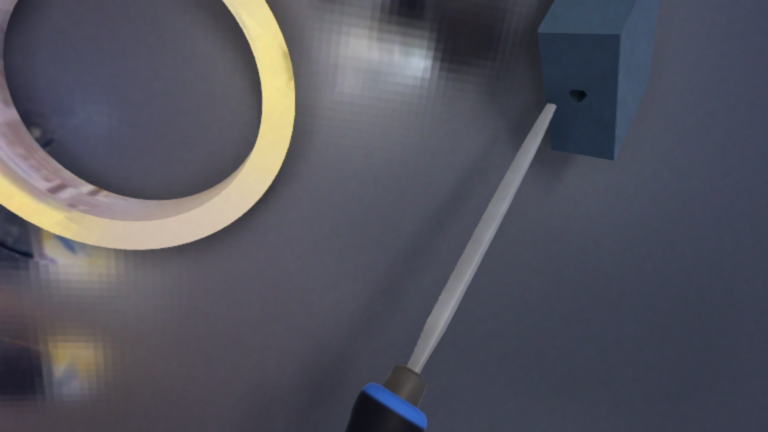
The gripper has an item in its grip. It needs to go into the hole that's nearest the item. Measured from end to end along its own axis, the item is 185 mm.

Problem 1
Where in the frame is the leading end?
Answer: (550, 106)
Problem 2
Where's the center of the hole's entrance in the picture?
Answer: (577, 96)
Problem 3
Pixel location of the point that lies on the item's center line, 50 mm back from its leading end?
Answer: (484, 232)
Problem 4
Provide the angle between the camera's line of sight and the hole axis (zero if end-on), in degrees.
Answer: 47 degrees
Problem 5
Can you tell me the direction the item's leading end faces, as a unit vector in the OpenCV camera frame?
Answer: [0.50, -0.80, 0.32]
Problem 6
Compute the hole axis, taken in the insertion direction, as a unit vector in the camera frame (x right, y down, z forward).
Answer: [0.50, -0.80, 0.32]
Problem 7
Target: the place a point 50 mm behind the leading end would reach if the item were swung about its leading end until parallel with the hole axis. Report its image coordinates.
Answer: (484, 232)
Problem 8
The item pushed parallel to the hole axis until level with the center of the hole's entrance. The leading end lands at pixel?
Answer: (556, 95)
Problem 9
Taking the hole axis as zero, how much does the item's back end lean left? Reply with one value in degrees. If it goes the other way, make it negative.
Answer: 0
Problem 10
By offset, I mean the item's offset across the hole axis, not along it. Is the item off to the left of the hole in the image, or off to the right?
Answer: It's off to the left.
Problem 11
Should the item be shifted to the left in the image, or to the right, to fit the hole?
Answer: It should be shifted to the right.
